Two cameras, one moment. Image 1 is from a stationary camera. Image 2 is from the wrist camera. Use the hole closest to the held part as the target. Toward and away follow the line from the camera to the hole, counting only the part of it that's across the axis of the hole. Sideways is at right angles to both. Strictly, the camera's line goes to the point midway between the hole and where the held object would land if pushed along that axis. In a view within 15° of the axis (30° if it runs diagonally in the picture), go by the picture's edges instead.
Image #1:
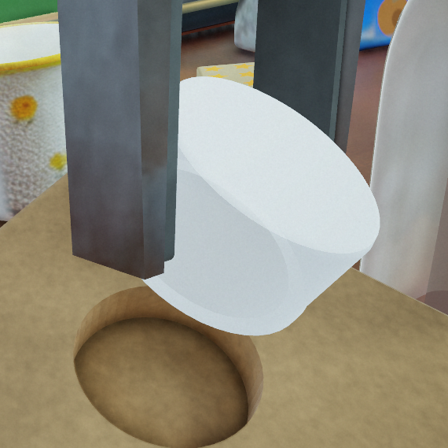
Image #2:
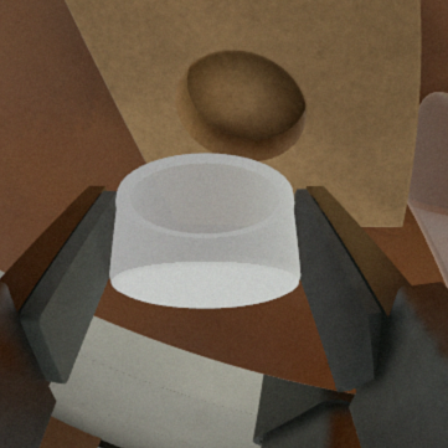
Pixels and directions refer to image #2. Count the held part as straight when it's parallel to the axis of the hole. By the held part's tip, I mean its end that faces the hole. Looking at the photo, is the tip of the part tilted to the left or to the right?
To the left.
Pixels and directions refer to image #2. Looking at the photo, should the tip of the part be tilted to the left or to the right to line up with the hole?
To the right.
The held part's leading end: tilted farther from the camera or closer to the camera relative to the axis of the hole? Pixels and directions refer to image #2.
Closer
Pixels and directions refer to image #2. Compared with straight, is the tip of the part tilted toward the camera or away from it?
The tip is tilted 9° toward the camera.
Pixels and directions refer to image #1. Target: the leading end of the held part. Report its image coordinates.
(205, 236)
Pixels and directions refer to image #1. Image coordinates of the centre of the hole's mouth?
(167, 358)
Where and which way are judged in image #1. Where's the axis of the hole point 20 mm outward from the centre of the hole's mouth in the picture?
(185, 300)
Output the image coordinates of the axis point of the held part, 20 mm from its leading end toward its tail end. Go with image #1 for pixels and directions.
(274, 155)
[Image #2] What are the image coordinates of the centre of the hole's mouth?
(238, 111)
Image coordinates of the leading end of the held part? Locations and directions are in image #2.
(204, 205)
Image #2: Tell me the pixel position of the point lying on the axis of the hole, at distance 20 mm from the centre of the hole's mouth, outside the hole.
(223, 153)
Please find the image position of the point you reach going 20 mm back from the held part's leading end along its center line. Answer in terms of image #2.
(205, 290)
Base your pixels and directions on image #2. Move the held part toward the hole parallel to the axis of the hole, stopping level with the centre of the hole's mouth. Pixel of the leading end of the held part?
(238, 111)
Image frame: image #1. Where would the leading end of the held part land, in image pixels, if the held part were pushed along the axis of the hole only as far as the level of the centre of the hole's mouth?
(167, 359)
